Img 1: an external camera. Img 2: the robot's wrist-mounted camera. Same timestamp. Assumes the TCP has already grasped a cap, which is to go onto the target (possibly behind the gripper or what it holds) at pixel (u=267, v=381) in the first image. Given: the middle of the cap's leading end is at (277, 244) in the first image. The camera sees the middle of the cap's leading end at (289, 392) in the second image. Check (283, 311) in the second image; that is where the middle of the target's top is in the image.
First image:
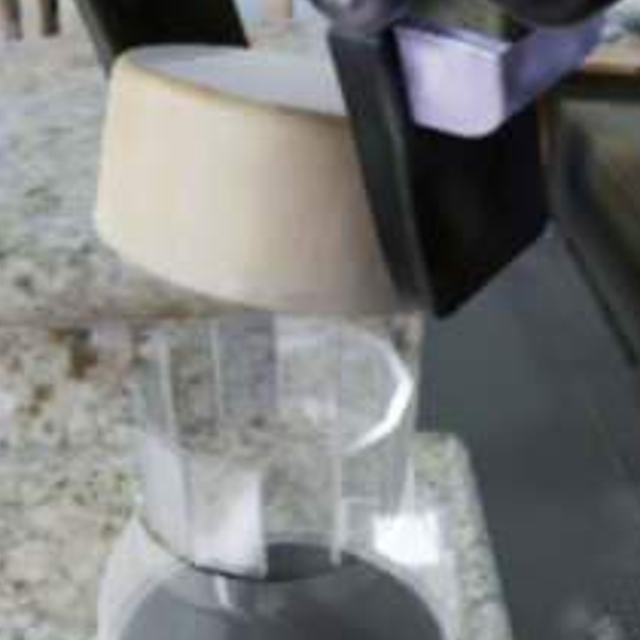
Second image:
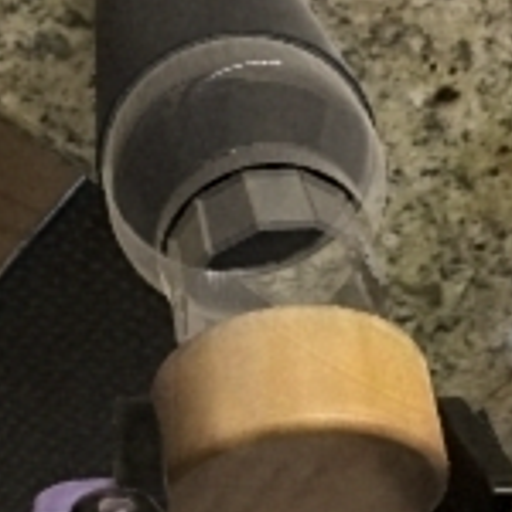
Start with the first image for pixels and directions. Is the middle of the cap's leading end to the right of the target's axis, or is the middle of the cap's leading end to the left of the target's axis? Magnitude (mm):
right, 2 mm

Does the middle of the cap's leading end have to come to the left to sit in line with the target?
yes

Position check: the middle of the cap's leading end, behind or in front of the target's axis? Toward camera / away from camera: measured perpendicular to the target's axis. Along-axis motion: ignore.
in front

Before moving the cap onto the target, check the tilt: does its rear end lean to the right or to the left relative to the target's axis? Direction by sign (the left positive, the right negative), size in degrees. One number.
-12

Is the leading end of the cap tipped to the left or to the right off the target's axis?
left

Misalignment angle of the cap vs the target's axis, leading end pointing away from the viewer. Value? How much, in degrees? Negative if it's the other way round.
-7

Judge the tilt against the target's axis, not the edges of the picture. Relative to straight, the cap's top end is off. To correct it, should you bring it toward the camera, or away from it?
toward

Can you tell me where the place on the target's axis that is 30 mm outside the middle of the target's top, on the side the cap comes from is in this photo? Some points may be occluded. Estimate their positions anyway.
(259, 197)

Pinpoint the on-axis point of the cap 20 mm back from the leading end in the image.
(303, 101)

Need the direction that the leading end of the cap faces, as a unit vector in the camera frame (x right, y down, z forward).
[-0.16, 0.84, 0.52]

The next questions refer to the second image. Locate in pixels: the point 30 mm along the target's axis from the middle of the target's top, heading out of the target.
(310, 413)

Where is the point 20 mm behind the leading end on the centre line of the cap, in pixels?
(301, 490)

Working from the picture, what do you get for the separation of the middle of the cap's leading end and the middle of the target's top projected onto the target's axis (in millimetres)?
24 mm

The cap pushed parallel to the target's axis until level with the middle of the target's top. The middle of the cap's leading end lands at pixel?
(268, 314)

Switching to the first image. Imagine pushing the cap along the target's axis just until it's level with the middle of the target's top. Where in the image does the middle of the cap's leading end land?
(282, 388)

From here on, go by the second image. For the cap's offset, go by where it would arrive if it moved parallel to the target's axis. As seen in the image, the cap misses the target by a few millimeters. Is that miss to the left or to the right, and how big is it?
To the left, 3 mm

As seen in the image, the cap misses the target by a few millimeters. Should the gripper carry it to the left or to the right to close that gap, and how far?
To the right, 3 mm

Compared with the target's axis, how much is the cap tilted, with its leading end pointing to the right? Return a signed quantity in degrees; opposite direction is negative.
6

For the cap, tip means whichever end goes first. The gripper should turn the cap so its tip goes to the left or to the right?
So the tip goes to the left.
